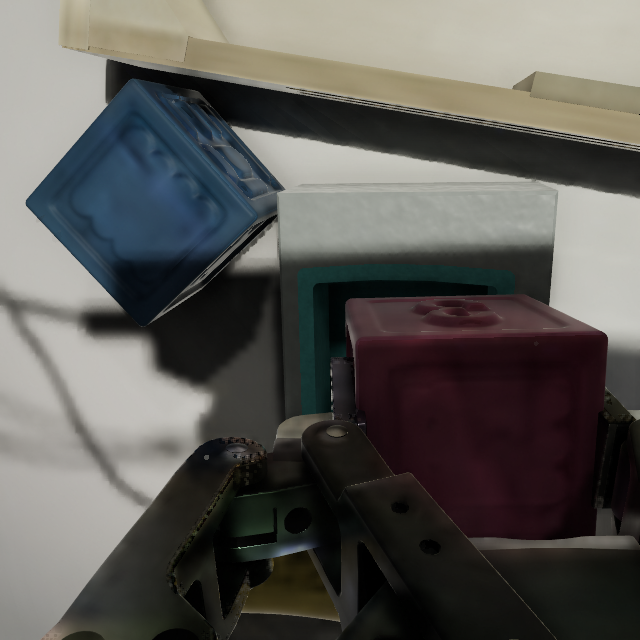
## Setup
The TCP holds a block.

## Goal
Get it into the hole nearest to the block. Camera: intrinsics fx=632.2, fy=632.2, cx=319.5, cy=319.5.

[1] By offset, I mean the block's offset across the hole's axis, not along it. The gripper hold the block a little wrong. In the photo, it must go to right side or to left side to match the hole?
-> Left side

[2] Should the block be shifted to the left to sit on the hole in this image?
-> Yes

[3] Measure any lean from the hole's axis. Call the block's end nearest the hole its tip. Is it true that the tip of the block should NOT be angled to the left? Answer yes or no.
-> yes

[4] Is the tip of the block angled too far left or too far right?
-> Too far left

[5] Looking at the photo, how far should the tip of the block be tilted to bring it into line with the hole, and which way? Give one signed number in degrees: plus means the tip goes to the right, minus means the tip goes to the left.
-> 10°

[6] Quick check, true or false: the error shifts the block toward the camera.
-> True

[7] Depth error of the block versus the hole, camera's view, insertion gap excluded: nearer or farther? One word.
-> nearer

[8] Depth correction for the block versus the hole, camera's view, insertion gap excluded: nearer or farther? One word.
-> farther

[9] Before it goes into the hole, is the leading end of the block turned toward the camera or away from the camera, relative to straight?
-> away

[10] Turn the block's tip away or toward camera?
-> toward
